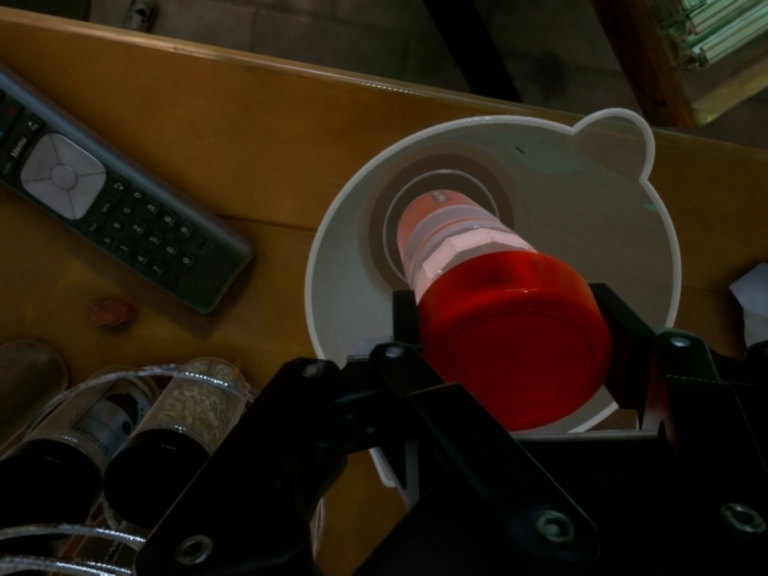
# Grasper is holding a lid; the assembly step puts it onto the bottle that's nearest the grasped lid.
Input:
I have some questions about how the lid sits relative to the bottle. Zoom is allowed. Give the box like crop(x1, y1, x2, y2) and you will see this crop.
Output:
crop(340, 170, 650, 480)
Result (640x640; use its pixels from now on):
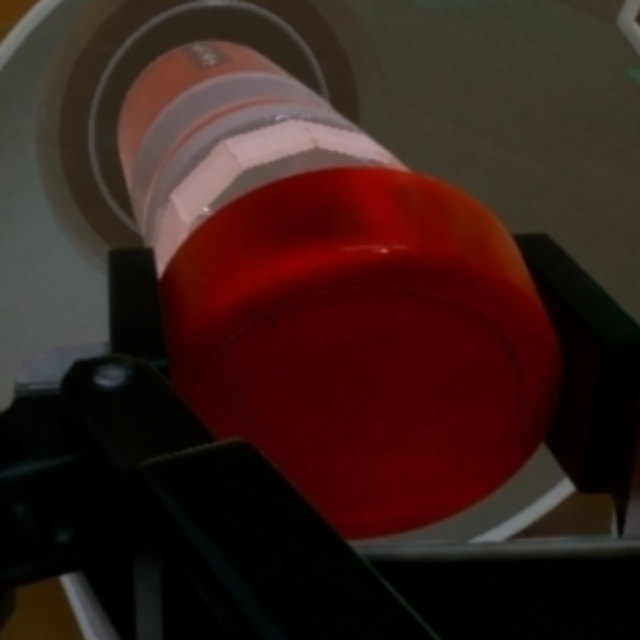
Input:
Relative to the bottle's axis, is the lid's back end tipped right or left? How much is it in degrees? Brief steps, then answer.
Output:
Leading end at (335, 321)
10 mm back along its center line: (346, 366)
If it were straight, that would be at (353, 347)
The difference has a component of 5.0 px left
At about 7.08 px/mm, that's 5.0 / 7.08 = 0.7 mm
Its back end leans asin(0.7 / 10) = 4° that way, so its leading end points right
=> left, 4 degrees
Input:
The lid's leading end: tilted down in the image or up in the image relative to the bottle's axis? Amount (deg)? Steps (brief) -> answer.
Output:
Leading end at (335, 321)
10 mm back along its center line: (346, 366)
If it were straight, that would be at (353, 347)
The difference has a component of 20.8 px down in the image
At about 6.63 px/mm, that's 20.8 / 6.63 = 3.1 mm
Its back end leans asin(3.1 / 10) = 18° that way, so its leading end points up in the image
=> up, 18 degrees
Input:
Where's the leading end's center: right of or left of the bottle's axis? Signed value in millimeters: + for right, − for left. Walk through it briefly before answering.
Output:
Leading end at (335, 321), bottle at (312, 285)
Gap along the axis ≈ 15.8 mm
Pushed straight on, it lands at (309, 285)
Its miss has a component of 2.8 px left
Scale that way ≈ 6.12 px/mm
Offset = 2.8 / 6.12 = 0.5 mm
=> -0.5
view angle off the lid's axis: 41 degrees
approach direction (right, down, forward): [-0.04, -0.30, 0.95]
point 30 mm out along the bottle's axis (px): (365, 360)
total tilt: 19 degrees
